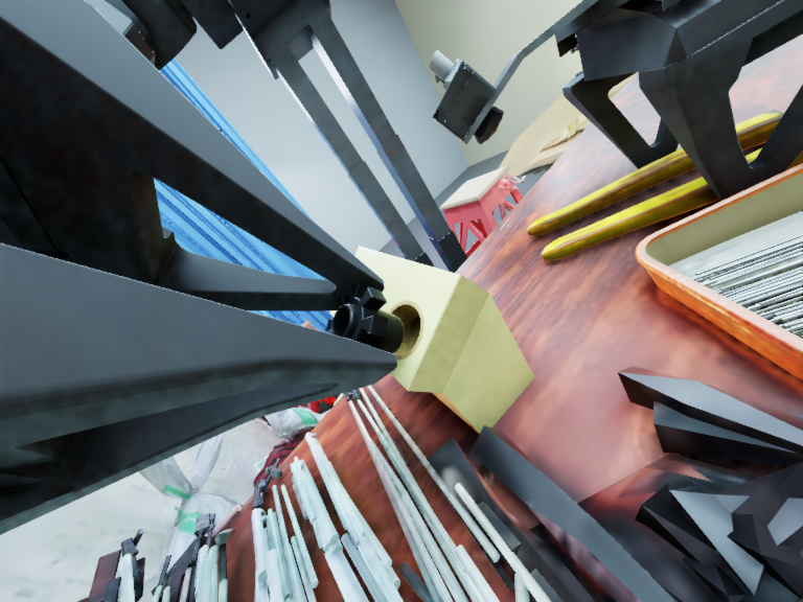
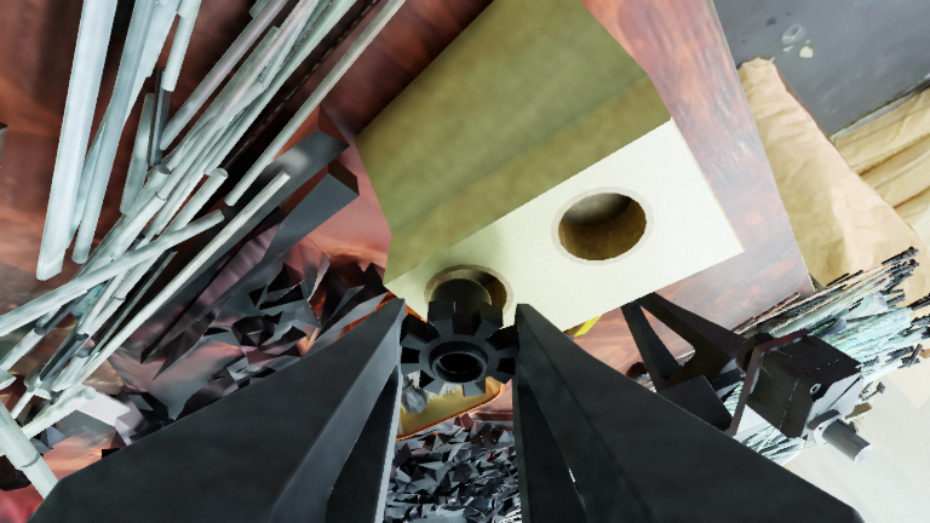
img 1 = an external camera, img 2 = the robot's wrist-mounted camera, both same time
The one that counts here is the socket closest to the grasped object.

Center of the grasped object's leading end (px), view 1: (391, 335)
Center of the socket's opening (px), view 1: (401, 329)
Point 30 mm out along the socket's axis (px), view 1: (321, 305)
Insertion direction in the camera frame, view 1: [0.71, 0.29, 0.64]
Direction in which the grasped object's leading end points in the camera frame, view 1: [0.72, 0.28, 0.63]
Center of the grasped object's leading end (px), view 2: (460, 297)
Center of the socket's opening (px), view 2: (468, 297)
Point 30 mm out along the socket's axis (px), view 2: (465, 408)
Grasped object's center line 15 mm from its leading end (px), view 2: (458, 349)
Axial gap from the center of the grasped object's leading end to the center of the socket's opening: 3 mm
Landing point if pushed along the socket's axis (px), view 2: (460, 289)
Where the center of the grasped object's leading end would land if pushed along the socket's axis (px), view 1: (397, 337)

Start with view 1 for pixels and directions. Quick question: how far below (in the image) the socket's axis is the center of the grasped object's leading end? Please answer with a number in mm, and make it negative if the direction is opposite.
3

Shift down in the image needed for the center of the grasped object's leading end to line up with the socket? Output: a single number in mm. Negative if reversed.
-3

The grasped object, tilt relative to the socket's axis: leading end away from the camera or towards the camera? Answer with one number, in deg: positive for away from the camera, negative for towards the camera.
-1.0

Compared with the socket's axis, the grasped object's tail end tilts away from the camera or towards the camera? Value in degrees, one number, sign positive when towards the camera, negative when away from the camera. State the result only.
-1.0
